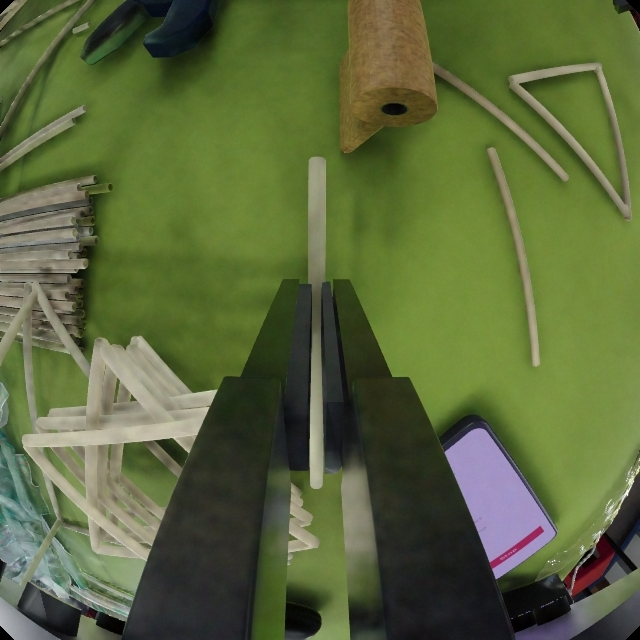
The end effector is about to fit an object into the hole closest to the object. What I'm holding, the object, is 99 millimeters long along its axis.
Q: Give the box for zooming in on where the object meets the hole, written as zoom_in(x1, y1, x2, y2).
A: zoom_in(180, 0, 500, 320)
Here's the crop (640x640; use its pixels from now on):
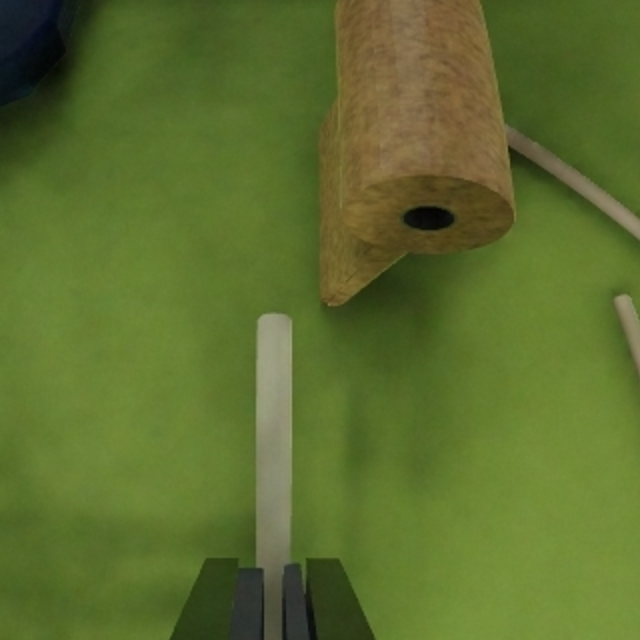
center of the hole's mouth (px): (428, 218)
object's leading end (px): (274, 316)
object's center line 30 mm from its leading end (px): (273, 554)
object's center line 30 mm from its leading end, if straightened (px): (271, 556)
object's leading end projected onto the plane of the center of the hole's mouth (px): (276, 203)
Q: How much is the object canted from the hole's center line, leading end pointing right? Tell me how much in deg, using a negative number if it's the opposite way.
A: 0
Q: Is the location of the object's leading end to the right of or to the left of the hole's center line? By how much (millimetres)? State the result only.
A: left, 19.9 mm
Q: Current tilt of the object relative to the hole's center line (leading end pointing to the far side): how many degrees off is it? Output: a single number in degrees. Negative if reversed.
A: -5
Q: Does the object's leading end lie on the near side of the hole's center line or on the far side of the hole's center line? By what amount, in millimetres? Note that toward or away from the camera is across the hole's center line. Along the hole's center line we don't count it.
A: near side, 4.1 mm
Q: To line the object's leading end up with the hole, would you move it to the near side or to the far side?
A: far side
